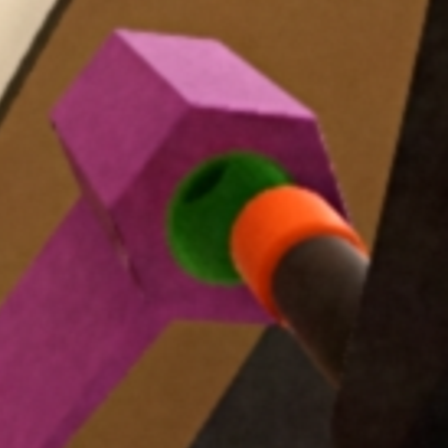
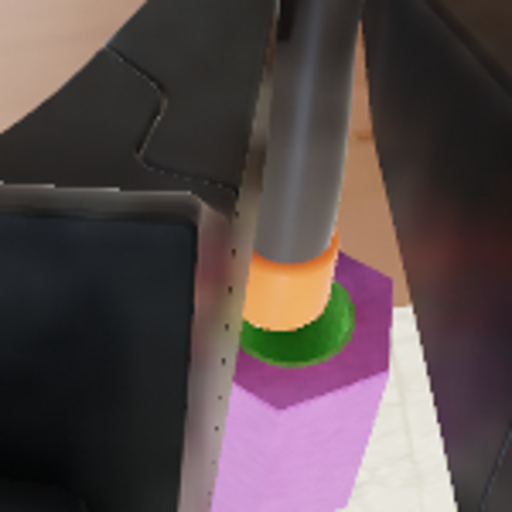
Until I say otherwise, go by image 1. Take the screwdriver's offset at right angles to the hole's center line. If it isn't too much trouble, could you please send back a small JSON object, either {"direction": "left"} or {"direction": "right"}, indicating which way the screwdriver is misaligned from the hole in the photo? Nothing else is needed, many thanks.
{"direction": "right"}
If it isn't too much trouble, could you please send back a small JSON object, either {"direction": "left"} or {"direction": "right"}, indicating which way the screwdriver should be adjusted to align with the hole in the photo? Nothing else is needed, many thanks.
{"direction": "left"}
